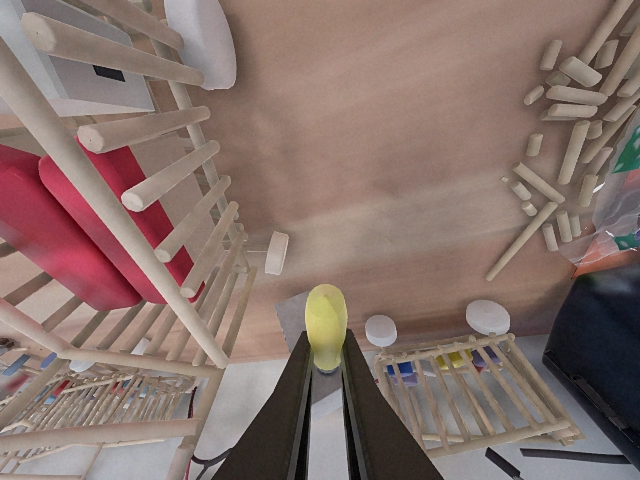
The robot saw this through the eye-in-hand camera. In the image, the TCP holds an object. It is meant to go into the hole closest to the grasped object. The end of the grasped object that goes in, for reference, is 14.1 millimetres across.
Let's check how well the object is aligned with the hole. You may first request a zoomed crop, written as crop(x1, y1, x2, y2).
crop(260, 300, 420, 460)
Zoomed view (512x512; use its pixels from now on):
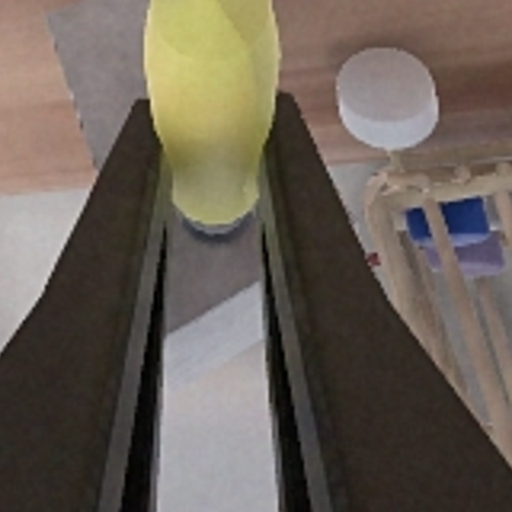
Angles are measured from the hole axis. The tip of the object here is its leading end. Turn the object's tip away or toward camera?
toward
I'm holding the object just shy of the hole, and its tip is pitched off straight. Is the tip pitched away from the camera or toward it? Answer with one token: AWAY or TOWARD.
AWAY
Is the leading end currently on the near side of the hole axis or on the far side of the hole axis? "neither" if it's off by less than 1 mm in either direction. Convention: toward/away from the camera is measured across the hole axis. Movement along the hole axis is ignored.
Near side
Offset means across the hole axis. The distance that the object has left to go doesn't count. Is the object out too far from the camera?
No
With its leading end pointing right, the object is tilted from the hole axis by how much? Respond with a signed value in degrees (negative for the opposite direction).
0
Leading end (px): (214, 193)
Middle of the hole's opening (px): (215, 197)
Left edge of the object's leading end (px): (178, 196)
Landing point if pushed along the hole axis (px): (218, 229)
